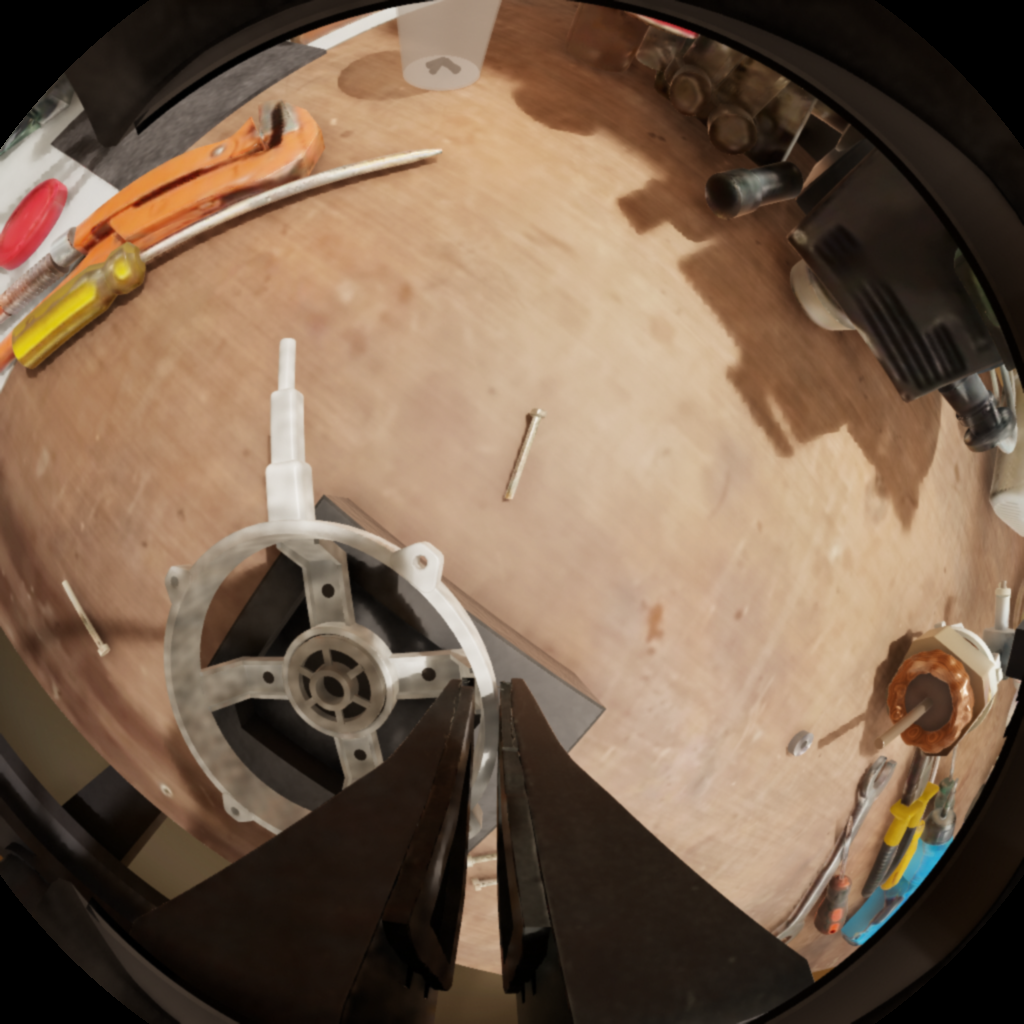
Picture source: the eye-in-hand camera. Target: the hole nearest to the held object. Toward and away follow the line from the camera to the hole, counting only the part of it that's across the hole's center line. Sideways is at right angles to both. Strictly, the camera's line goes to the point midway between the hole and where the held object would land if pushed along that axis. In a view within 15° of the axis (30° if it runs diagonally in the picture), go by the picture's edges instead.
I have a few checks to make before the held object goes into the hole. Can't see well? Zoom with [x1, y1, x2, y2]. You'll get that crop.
[10, 350, 550, 890]
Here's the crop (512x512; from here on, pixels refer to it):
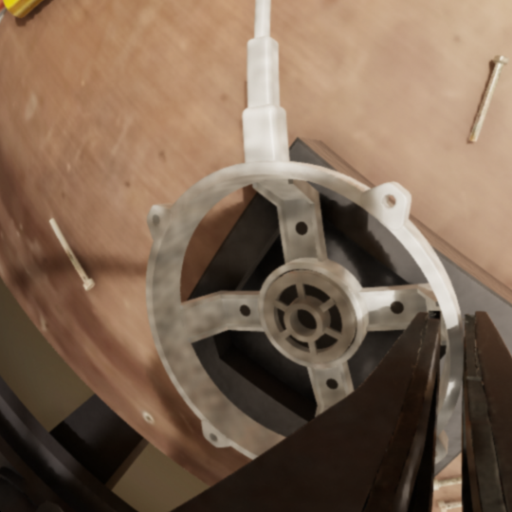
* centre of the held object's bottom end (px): (318, 308)
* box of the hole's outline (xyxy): [201, 197, 469, 449]
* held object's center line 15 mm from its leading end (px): (300, 325)
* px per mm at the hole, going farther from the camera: 2.5
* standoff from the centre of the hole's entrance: 7.6 mm
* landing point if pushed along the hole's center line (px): (322, 299)
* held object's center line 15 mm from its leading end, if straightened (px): (307, 327)
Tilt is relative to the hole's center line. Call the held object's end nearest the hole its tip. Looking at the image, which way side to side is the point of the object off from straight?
Right
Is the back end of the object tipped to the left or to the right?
left
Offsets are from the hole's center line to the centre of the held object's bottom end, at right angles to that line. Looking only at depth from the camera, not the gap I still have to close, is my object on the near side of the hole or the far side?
It's on the near side.
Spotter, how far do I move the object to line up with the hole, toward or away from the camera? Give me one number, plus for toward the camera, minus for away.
-13.3 mm
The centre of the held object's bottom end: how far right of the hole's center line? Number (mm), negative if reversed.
-6.5
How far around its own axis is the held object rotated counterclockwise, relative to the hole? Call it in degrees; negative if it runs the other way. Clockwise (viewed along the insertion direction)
0
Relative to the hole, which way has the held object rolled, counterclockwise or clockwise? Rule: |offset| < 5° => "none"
none
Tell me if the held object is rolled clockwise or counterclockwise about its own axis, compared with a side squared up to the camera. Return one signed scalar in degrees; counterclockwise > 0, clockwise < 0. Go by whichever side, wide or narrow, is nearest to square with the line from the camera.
7
